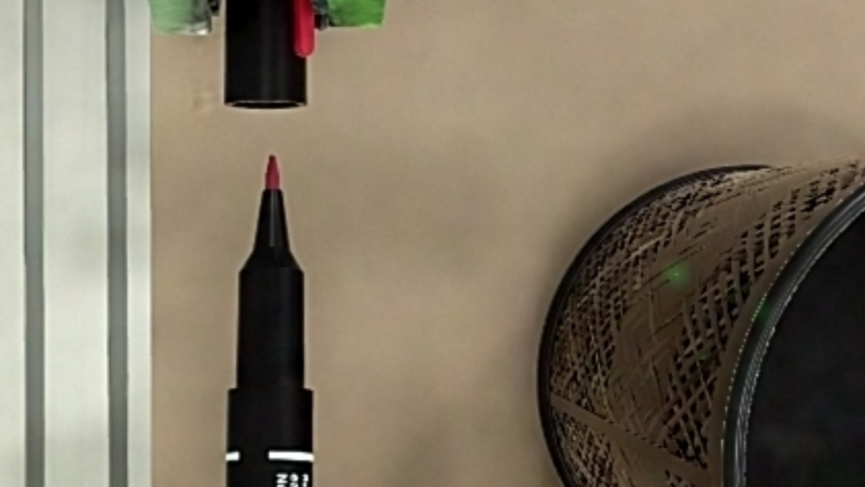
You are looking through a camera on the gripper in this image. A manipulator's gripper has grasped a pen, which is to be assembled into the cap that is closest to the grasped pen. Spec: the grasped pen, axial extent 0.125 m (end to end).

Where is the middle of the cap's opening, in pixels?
[265, 105]

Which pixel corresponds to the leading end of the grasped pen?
[272, 154]

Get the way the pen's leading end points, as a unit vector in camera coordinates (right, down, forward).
[0.00, -0.96, 0.28]

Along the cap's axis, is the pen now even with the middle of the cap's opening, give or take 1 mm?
No

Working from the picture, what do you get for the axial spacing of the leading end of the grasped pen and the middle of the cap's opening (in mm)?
6 mm

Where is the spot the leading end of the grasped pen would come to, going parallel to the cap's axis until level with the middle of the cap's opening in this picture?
[272, 108]

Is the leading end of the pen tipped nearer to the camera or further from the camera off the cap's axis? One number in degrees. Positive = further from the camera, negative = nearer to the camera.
14

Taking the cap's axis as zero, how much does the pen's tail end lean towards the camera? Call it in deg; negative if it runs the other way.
14

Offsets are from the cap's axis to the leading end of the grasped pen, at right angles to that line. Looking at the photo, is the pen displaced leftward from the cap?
No

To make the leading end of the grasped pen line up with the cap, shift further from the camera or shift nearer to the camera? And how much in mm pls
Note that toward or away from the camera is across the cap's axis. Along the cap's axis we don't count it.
Unclear from this view: probably between 9 mm nearer and 3 mm further. I'd look again from closer, or from another side.
